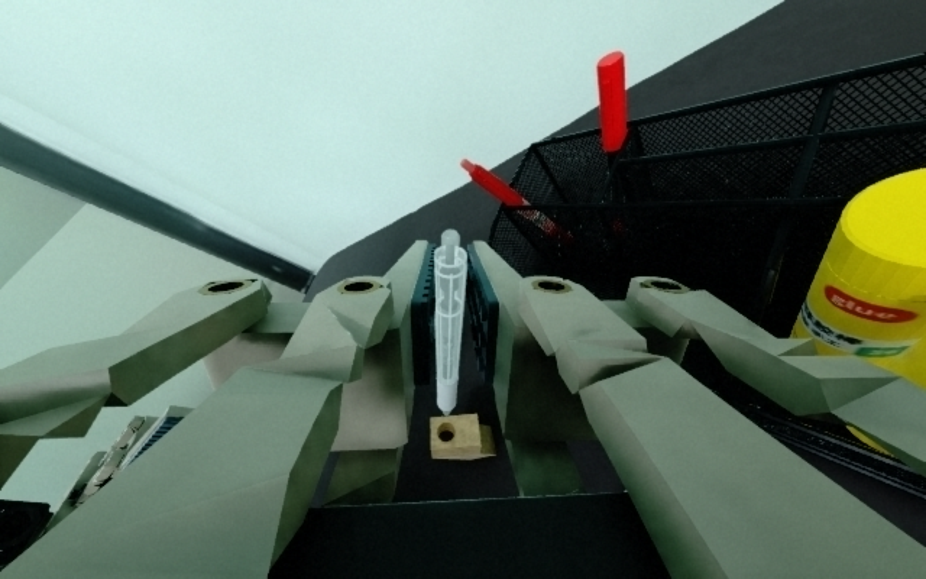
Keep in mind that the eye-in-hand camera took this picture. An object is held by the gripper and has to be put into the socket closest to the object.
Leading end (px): [446, 412]
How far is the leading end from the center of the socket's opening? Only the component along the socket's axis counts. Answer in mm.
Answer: Unclear from this far: probably 27 to 52 mm. A closer look would settle it.
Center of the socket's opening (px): [446, 431]
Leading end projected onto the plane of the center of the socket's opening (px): [446, 428]
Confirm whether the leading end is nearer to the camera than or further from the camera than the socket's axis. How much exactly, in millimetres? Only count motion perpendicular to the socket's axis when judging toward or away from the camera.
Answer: 2.4 mm further
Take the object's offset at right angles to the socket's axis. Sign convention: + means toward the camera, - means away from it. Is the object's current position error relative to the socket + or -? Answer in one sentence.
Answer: The error is -.
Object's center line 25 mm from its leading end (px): [446, 397]
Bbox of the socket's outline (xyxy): [437, 422, 455, 441]
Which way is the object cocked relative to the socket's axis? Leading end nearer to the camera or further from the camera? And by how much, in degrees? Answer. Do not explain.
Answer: 1.7° further
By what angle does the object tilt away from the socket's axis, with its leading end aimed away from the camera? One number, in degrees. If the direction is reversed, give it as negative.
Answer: 1.7
